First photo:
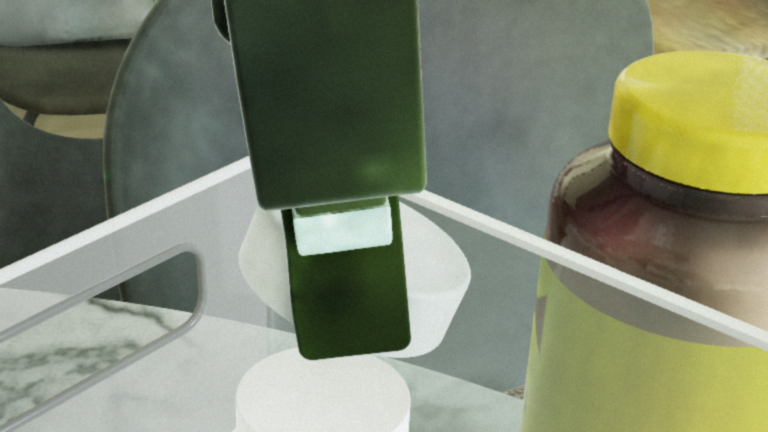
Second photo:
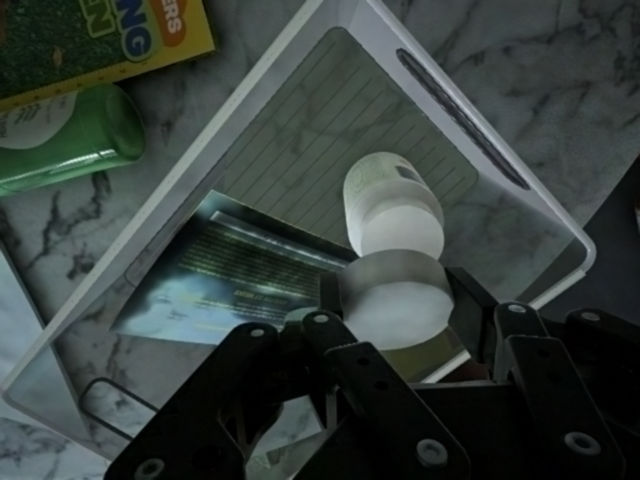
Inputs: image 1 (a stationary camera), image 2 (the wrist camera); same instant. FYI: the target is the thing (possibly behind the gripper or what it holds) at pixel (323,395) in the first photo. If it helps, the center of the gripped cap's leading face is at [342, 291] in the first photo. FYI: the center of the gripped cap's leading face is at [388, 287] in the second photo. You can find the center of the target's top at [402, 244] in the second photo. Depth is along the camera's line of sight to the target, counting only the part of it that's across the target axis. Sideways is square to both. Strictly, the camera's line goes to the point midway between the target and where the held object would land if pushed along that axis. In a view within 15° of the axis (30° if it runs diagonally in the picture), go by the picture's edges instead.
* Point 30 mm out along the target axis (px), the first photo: [325, 286]
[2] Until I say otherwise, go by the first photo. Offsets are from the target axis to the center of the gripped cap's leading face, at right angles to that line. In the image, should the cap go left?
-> Yes
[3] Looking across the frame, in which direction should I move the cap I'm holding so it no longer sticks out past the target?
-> To the left.
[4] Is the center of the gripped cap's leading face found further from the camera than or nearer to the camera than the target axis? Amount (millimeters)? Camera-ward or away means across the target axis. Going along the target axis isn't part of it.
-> 11.4 mm nearer
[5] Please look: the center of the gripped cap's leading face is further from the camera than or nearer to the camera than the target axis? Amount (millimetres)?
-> 11.4 mm nearer
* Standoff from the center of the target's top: 36.0 mm
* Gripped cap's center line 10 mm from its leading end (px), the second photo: [392, 307]
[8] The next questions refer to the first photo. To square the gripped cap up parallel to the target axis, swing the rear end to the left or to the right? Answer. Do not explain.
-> Left
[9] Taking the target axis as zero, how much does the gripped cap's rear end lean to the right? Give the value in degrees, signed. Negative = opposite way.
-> 20
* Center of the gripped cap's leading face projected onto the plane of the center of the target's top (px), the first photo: [337, 425]
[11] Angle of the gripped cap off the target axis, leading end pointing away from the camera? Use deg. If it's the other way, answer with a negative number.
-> -4
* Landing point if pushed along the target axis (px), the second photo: [378, 249]
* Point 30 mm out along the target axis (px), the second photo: [414, 274]
